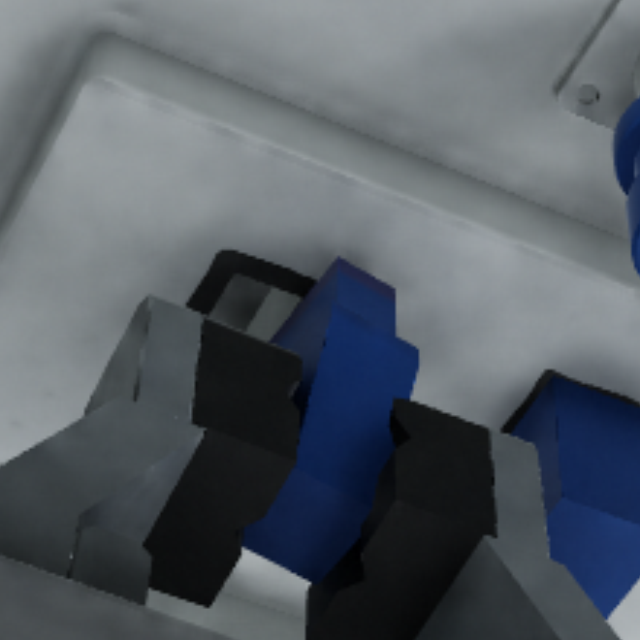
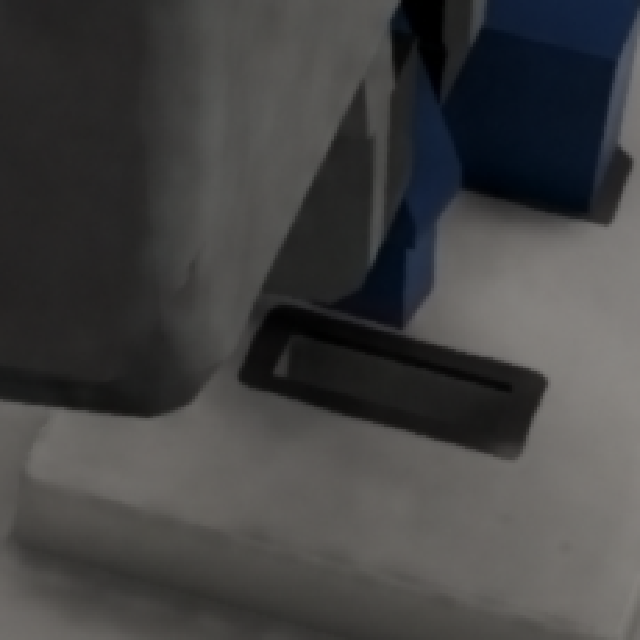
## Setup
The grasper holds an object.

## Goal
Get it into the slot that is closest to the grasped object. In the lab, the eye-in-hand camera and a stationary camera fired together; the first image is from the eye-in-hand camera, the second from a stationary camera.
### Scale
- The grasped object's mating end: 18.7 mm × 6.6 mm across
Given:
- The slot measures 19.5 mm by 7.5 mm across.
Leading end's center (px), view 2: [316, 279]
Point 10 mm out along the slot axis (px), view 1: [221, 423]
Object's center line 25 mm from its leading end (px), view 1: [304, 514]
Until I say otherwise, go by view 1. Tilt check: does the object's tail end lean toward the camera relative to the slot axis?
Yes
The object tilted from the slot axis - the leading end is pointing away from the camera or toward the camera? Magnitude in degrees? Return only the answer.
Away, 6 deg
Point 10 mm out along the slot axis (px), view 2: [408, 285]
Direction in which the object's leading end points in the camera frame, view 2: [-0.03, 0.79, 0.61]
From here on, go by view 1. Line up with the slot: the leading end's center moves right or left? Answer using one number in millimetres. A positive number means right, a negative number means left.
-8.0
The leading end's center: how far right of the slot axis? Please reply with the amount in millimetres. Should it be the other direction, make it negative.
8.0
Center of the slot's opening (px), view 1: [228, 351]
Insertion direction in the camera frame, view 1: [0.01, -0.57, 0.82]
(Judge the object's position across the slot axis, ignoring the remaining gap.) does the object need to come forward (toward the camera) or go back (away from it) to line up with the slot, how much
back, 6.3 mm
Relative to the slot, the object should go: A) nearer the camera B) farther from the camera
B
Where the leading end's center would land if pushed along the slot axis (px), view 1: [314, 310]
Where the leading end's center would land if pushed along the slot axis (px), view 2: [310, 317]
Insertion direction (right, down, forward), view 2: [-0.12, 0.78, 0.61]
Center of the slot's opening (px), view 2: [392, 379]
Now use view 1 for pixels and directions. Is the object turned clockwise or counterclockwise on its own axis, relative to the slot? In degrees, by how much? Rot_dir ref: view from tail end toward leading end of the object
Clockwise, 8 deg
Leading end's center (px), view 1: [312, 338]
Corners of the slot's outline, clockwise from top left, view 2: [293, 324], [515, 385], [493, 436], [268, 374]
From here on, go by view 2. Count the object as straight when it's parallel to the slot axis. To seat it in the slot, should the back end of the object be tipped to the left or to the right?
right
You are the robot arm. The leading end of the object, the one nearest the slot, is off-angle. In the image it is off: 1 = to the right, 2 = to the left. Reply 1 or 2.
1
